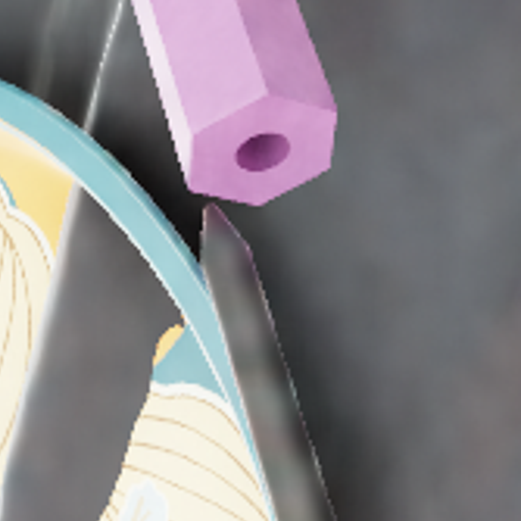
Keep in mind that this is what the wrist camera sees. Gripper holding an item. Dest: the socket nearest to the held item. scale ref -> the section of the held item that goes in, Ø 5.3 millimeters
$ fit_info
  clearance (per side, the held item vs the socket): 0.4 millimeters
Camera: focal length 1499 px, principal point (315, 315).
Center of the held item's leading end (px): (210, 208)
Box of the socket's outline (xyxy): [235, 132, 290, 171]
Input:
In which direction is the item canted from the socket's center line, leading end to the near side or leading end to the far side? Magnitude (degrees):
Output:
4° to the far side
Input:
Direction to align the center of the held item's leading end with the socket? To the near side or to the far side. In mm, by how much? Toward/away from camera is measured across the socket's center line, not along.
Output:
2 mm to the near side
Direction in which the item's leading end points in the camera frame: [-0.26, -0.76, 0.60]
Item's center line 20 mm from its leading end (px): (253, 351)
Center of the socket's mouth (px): (262, 152)
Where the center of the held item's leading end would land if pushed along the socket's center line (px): (203, 185)
